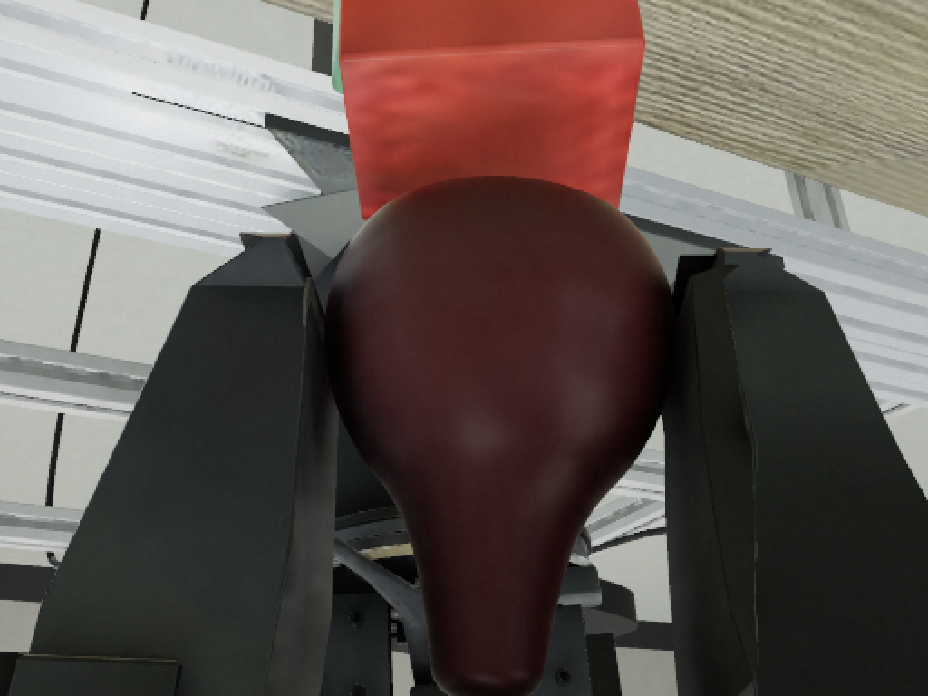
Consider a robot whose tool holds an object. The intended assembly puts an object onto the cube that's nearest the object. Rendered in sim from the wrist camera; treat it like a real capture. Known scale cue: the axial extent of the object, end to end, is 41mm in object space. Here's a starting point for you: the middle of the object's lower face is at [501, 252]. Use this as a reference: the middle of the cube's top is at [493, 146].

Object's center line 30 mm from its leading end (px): [490, 563]
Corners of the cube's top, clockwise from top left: [334, 56], [657, 45], [619, 217], [360, 227]
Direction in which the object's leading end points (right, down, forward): [0.06, -0.83, 0.55]
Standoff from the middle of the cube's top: 11 mm
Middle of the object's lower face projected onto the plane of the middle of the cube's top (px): [495, 158]
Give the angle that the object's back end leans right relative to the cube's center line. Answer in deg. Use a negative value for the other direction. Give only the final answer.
-5.3
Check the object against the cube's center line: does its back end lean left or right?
Left
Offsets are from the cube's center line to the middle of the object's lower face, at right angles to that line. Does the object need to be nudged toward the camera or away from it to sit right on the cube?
Toward it
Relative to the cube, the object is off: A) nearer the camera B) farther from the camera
B
